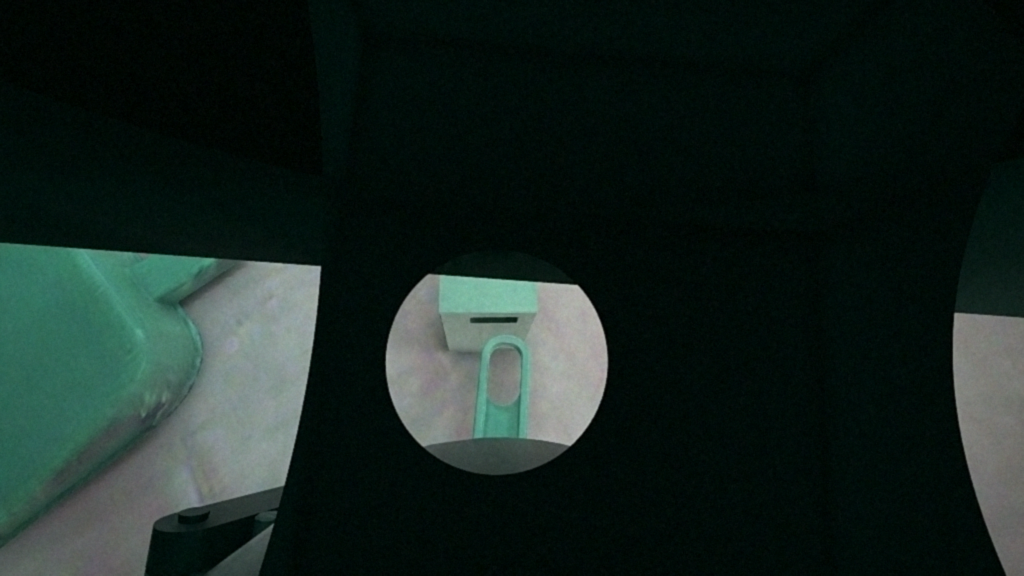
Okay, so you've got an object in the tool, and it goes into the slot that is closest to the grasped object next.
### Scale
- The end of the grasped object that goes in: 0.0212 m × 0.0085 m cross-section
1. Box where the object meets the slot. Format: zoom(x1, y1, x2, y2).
zoom(450, 280, 650, 480)
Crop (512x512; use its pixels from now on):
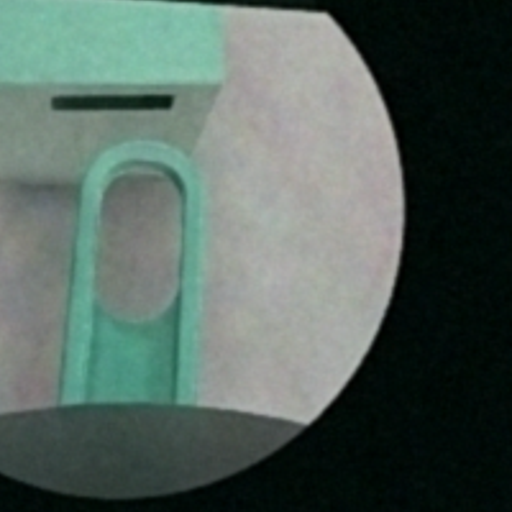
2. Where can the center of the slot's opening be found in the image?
[113, 102]
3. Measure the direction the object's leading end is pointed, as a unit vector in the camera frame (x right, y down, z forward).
[0.06, -0.93, 0.35]
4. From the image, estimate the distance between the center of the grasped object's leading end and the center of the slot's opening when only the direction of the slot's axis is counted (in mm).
10.1
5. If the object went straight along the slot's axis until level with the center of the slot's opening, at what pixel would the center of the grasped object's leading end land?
[143, 87]
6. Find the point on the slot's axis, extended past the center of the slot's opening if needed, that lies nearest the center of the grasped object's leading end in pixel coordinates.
[114, 157]
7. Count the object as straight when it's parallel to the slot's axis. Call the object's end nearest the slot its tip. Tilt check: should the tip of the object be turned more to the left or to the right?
left
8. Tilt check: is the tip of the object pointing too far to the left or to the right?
right
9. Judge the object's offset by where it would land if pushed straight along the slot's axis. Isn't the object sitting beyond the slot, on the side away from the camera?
No
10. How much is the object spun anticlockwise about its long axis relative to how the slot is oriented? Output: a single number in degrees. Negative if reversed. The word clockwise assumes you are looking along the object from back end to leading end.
+2
